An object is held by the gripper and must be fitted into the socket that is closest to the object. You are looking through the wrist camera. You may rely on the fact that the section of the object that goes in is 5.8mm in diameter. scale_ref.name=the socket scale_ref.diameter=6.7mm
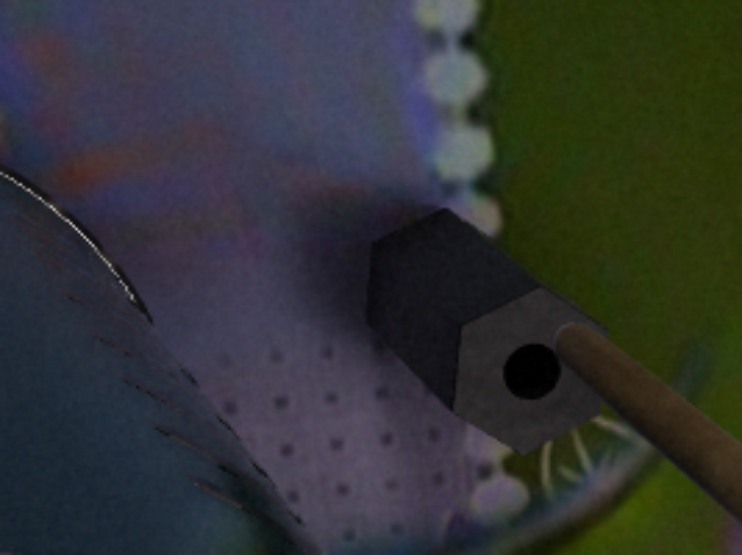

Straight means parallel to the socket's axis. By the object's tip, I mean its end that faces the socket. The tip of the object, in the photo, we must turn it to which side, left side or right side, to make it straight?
right
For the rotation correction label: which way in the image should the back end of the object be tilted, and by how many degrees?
Left, 6°
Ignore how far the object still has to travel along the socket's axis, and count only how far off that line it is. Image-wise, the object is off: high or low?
High
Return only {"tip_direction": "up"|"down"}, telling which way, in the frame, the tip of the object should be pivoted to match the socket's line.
{"tip_direction": "down"}
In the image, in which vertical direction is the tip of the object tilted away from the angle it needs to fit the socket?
Up
